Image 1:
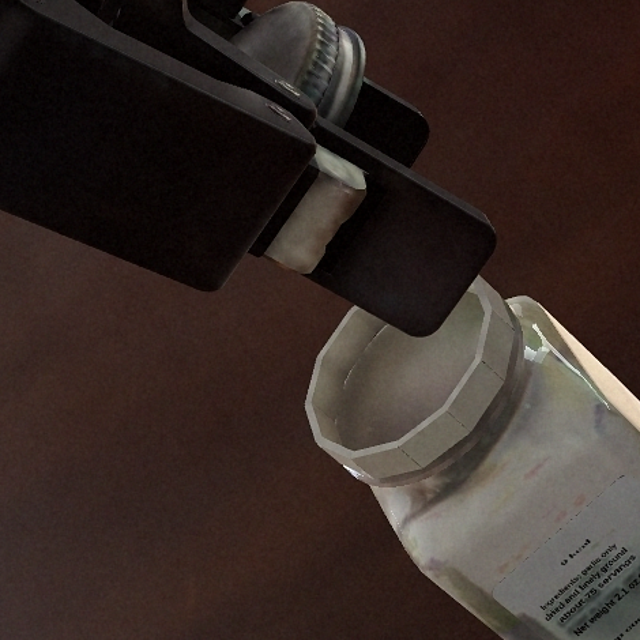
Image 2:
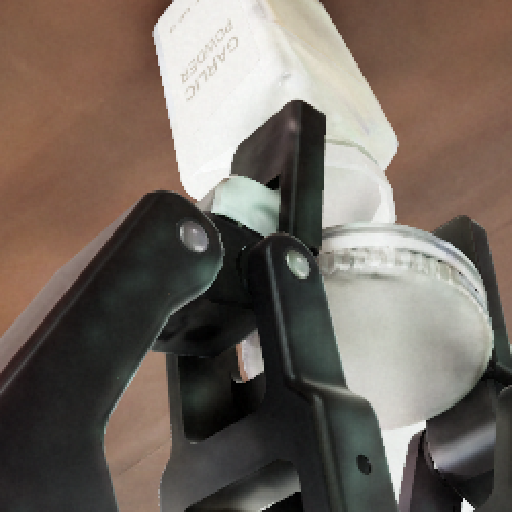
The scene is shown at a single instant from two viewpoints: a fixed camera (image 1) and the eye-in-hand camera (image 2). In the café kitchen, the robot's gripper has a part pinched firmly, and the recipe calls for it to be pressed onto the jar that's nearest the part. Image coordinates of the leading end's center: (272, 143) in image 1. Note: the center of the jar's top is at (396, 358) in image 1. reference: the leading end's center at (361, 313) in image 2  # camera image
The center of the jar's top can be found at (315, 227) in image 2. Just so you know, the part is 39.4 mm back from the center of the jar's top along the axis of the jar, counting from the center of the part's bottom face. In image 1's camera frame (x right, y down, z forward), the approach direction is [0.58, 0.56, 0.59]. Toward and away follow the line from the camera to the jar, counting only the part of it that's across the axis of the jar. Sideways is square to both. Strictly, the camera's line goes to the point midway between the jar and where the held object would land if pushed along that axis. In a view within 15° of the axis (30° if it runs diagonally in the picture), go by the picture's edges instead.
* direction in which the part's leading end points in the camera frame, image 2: [-0.01, -0.54, 0.84]
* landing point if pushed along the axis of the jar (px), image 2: (307, 175)
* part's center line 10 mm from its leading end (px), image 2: (367, 358)
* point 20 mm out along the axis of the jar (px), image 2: (340, 292)
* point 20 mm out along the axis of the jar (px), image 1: (322, 291)
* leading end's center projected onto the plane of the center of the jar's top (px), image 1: (418, 279)
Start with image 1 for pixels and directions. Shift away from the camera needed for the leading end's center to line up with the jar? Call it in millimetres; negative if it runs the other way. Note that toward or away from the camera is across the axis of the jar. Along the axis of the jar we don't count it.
-10.3
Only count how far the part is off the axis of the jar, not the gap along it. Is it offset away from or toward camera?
Away
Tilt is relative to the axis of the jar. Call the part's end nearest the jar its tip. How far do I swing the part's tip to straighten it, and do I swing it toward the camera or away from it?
11°, away from the camera
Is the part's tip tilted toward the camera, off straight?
Yes.
